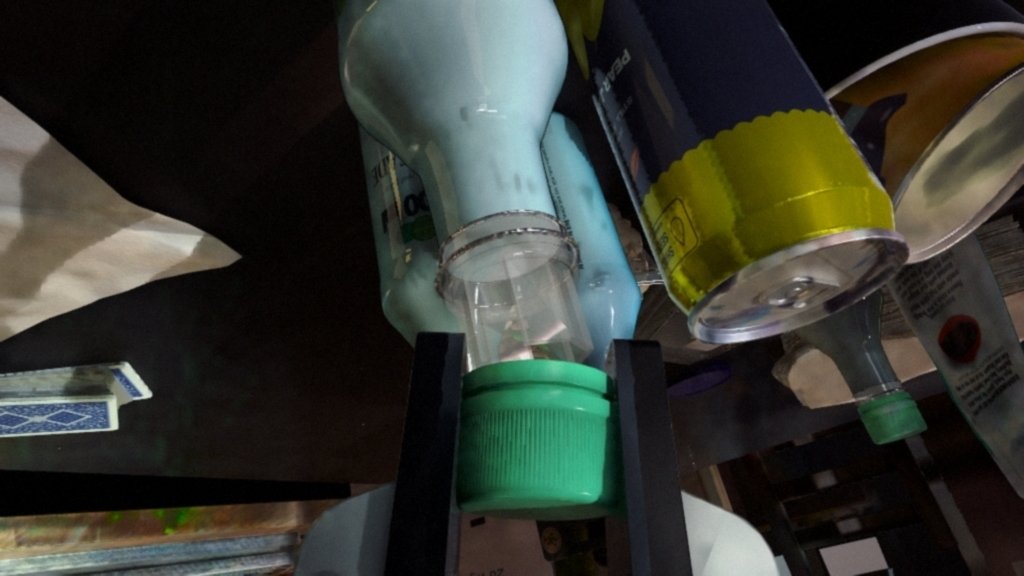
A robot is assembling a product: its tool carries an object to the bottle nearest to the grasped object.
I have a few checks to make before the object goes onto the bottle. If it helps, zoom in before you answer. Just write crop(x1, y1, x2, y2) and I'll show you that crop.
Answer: crop(390, 306, 660, 576)
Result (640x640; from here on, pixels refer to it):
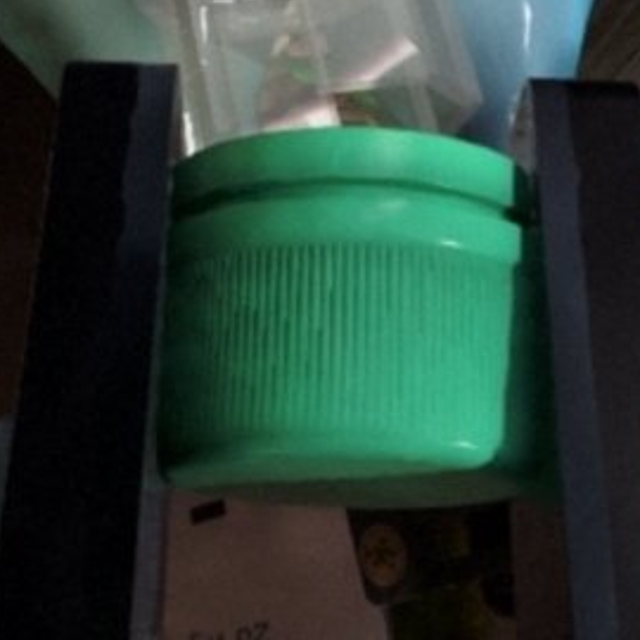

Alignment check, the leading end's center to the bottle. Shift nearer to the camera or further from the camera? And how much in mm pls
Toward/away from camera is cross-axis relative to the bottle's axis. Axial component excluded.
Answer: 0 mm

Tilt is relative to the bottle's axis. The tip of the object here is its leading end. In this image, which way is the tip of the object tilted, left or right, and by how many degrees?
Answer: Right, 14 degrees

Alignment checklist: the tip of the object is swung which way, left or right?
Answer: right

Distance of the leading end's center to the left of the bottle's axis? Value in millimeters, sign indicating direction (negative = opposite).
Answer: 0

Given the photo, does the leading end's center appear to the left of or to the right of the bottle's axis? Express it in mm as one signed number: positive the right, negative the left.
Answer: 0
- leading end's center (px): (348, 190)
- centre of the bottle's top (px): (337, 139)
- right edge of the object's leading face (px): (534, 187)
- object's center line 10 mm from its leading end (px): (347, 338)
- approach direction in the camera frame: [-0.22, -0.86, 0.45]
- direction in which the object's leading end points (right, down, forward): [0.03, -0.89, 0.46]
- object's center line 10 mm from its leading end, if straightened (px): (386, 334)
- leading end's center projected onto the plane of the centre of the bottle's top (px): (335, 139)
